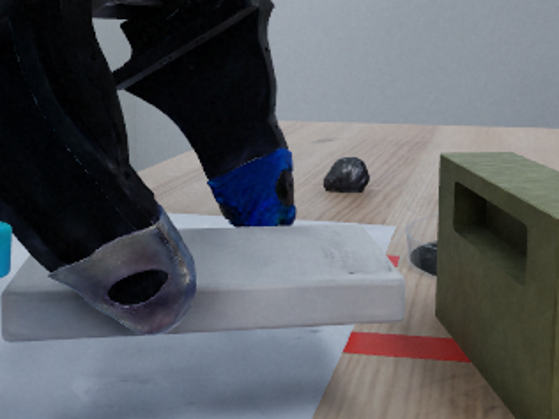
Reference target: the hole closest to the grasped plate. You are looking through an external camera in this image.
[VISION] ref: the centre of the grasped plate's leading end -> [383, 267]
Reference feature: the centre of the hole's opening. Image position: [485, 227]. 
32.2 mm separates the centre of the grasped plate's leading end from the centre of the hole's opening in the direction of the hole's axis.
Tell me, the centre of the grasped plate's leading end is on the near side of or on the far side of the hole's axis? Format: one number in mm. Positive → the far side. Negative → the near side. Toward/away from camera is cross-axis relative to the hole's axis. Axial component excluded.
2
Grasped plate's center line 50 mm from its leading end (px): [214, 273]
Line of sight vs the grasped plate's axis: 77.9 degrees
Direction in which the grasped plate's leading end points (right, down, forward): [0.98, -0.01, 0.18]
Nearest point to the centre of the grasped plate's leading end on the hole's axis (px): [383, 231]
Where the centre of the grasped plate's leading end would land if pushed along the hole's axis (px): [485, 263]
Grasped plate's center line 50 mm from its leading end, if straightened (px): [214, 274]
